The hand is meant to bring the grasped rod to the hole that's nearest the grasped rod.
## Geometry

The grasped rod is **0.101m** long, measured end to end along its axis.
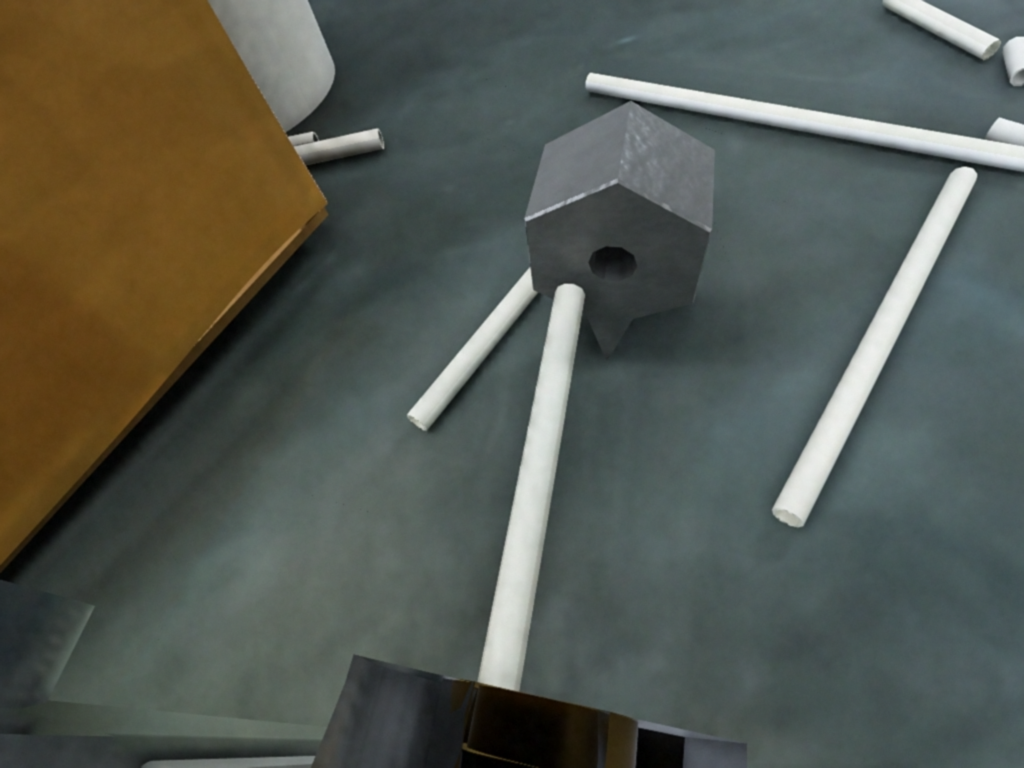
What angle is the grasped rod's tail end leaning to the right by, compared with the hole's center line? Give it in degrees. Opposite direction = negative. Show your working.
Leading end at (570, 293)
50 mm back along its center line: (518, 577)
If it were straight, that would be at (513, 574)
The difference has a component of 4.7 px to the right
At about 7.41 px/mm, that's 4.7 / 7.41 = 0.6 mm
Its tail end leans asin(0.6 / 50) = 1° that way, so its leading end points to the left
Final answer: +1

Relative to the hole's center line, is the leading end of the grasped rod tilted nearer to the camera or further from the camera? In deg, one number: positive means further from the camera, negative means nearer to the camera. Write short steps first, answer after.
If it were straight, the grasped rod would be seen about 49° from end-on
It's seen about 51° from end-on
Its tail end leans 51 - 49 = 2° further from the camera, so its leading end points nearer to the camera
Final answer: -2

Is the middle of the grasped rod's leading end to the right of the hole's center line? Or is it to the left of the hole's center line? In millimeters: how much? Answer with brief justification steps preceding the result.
Leading end at (570, 293), hole at (612, 264)
Gap along the axis ≈ 4.1 mm
Pushed straight in, it lands at (573, 276)
Its miss has a component of 36.3 px to the left
Scale that way ≈ 5.61 px/mm
Offset = 36.3 / 5.61 = 6.5 mm
Final answer: Left, 6.5 mm

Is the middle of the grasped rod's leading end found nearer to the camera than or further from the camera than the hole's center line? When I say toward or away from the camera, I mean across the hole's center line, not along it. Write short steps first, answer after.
Leading end at (570, 293), hole at (612, 264)
Gap along the axis ≈ 4.1 mm
Pushed straight in, it lands at (573, 276)
Its miss has a component of 18.1 px further from the camera
Scale that way ≈ 3.92 px/mm
Offset = 18.1 / 3.92 = 4.6 mm
Final answer: Further
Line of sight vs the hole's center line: 46 degrees
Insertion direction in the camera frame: [0.20, -0.84, 0.51]
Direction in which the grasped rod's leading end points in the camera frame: [0.19, -0.85, 0.49]
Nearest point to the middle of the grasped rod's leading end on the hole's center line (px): (609, 281)
